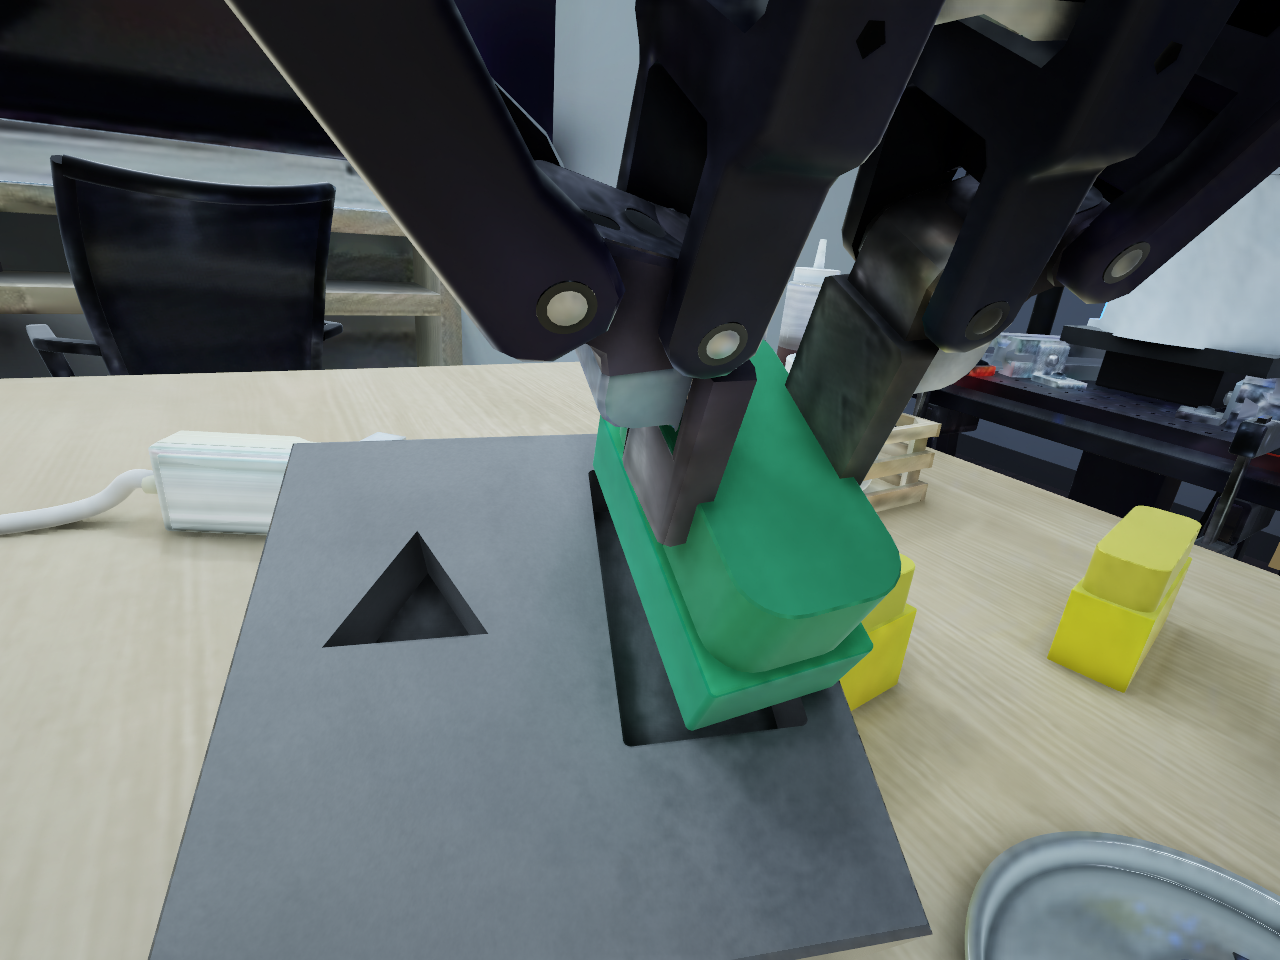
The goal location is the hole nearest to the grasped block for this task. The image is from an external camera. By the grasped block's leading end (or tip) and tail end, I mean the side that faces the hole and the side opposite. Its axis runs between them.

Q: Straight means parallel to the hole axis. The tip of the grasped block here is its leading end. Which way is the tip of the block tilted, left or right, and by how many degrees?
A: Left, 4 degrees

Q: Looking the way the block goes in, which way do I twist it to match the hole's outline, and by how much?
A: Clockwise, 10°

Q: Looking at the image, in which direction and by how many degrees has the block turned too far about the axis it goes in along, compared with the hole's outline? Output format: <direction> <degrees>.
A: counterclockwise 10

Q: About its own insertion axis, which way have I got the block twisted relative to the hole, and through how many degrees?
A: Counterclockwise, through 10 degrees.

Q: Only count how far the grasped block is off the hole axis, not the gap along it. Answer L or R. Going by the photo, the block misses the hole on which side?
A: R

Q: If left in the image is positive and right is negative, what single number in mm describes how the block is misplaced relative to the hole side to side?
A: -2.8 mm

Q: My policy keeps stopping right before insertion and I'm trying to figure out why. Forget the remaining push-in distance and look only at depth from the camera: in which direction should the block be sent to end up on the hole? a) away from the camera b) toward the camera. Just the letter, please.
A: b

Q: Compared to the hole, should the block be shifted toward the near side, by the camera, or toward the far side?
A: Toward the near side, 2.0 mm.

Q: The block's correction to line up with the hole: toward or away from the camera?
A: Toward

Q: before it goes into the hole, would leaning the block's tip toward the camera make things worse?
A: no

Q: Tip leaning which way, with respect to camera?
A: Away from the camera.

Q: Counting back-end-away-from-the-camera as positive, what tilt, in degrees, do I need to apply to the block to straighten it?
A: 3 degrees
